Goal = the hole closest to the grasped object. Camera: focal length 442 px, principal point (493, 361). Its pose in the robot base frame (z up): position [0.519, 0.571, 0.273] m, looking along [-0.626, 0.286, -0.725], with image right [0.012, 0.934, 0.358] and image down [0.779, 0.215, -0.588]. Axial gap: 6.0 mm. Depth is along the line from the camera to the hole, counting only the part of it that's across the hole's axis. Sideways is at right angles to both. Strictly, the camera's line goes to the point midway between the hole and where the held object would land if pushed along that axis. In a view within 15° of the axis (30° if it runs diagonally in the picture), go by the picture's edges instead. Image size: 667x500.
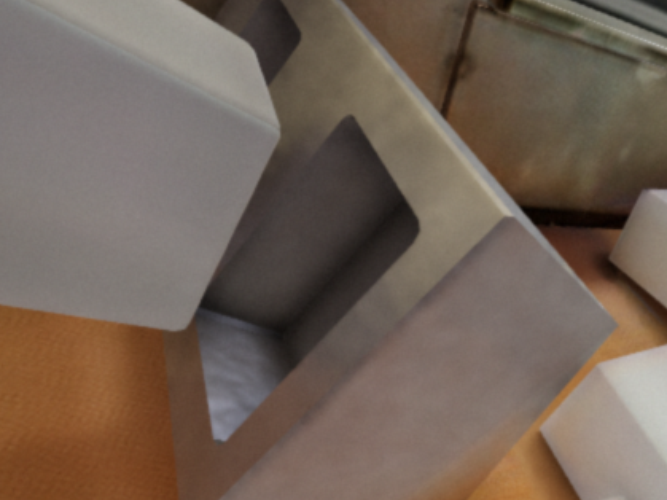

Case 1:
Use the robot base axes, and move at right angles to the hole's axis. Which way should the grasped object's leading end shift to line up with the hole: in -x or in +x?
+x
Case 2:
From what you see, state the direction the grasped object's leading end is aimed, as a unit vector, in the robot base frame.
[-0.36, 0.85, -0.38]
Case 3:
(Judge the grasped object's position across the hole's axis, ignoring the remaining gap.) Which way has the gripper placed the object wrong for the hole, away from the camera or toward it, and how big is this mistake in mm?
Away from the camera, 20.2 mm.
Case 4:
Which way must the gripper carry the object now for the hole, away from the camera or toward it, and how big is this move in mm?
Toward the camera, 20.2 mm.
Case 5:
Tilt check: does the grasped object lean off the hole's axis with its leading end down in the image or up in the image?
Up
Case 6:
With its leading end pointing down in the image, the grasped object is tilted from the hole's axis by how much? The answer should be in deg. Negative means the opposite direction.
-9
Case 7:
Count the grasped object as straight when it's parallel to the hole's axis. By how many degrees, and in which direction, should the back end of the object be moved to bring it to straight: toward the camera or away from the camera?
6°, toward the camera
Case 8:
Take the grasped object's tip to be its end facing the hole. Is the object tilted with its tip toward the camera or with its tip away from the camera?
It's tilted 6° with its tip toward the camera.
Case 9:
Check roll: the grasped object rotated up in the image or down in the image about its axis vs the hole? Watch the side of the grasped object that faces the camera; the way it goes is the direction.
Down
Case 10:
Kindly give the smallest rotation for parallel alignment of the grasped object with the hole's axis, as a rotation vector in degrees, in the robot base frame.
[-10, -4, 0]
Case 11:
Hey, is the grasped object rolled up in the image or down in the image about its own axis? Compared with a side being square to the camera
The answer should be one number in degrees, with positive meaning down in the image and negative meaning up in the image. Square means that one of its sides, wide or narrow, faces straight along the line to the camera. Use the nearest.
30
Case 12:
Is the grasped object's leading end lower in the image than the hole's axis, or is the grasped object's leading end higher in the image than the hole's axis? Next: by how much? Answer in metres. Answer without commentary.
Higher, 0.0077 m
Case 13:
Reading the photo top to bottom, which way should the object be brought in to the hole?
Toward the bottom
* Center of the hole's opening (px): (284, 276)
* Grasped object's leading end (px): (221, 196)
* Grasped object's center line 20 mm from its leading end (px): (69, 140)
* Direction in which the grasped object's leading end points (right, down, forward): [0.66, 0.13, 0.74]
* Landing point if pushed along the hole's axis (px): (253, 213)
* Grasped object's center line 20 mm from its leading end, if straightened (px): (77, 120)
